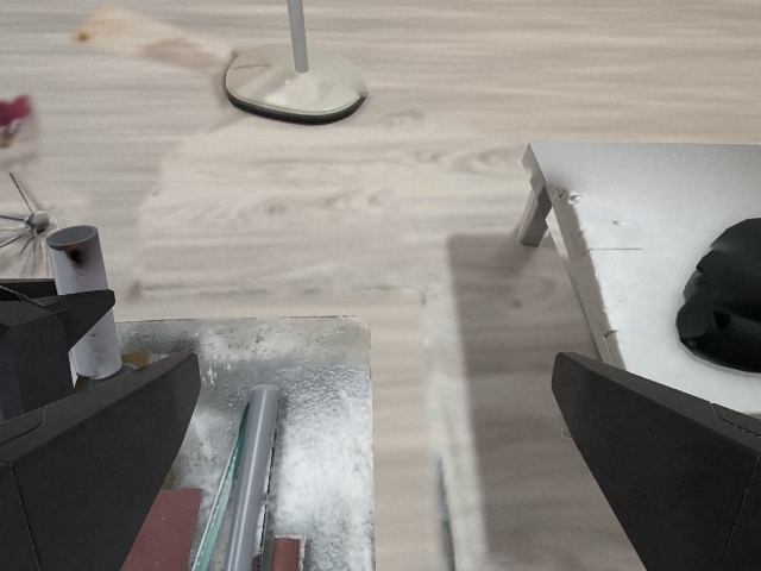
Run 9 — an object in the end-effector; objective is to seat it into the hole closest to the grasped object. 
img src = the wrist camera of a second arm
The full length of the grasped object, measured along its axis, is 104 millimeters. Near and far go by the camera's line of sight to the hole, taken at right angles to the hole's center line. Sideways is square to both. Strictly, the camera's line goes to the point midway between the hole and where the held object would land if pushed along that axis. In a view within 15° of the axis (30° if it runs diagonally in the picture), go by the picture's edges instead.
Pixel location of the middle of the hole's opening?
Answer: (112, 377)
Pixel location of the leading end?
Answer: (99, 368)
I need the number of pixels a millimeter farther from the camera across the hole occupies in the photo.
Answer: 0.7
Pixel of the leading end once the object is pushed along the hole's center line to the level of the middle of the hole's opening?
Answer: (99, 369)
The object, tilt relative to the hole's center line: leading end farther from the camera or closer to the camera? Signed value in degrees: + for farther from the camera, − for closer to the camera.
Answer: +1
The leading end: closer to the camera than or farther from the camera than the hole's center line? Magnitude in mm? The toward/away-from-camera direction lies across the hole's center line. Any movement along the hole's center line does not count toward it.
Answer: Farther, 15 mm
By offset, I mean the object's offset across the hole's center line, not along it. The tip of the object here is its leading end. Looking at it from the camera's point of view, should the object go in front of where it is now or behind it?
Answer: front
